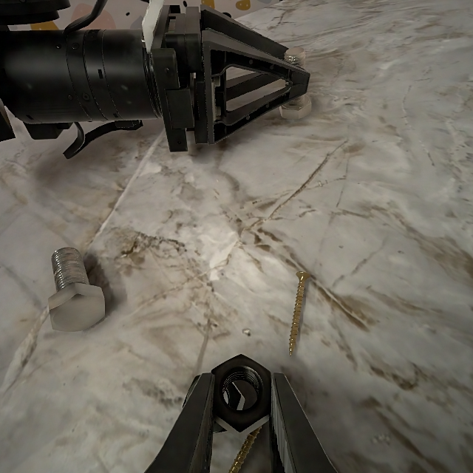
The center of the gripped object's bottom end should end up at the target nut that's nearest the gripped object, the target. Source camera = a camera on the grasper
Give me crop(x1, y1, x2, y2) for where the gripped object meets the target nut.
crop(120, 243, 350, 473)
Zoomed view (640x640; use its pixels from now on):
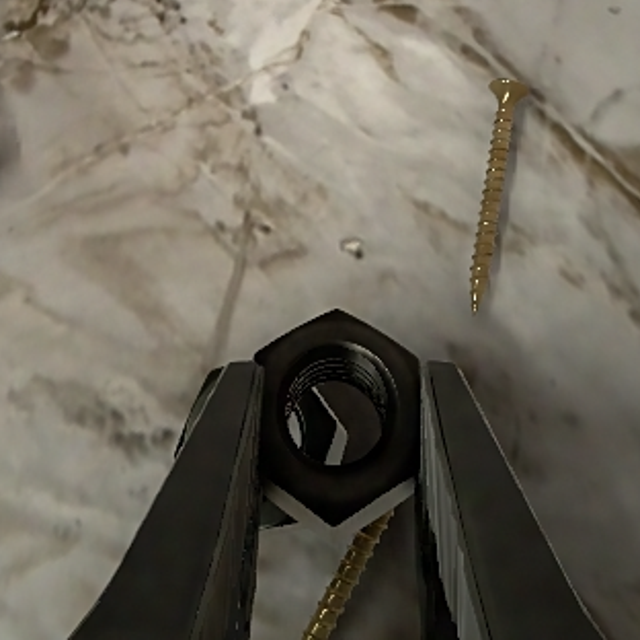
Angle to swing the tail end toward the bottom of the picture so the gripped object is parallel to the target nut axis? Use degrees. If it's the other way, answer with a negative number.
7.8
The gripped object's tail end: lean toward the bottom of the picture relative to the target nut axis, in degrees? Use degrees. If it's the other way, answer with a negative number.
-7.8
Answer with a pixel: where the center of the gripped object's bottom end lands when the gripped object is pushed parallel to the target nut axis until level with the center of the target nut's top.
(342, 441)
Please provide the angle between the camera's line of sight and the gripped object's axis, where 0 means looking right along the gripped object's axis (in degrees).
15.0°
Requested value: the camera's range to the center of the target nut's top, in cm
12.6 cm
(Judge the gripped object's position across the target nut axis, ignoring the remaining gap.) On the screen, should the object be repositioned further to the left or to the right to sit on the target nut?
It should be repositioned further to the left.
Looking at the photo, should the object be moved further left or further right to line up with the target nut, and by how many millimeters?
Further left, 12.5 mm
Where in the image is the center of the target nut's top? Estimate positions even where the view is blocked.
(252, 441)
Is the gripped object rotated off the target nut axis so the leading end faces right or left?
Left
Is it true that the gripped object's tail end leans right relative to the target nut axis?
Yes
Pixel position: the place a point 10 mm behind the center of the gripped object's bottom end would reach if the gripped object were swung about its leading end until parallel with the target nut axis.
(322, 422)
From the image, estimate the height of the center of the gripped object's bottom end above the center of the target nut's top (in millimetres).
6.6 mm
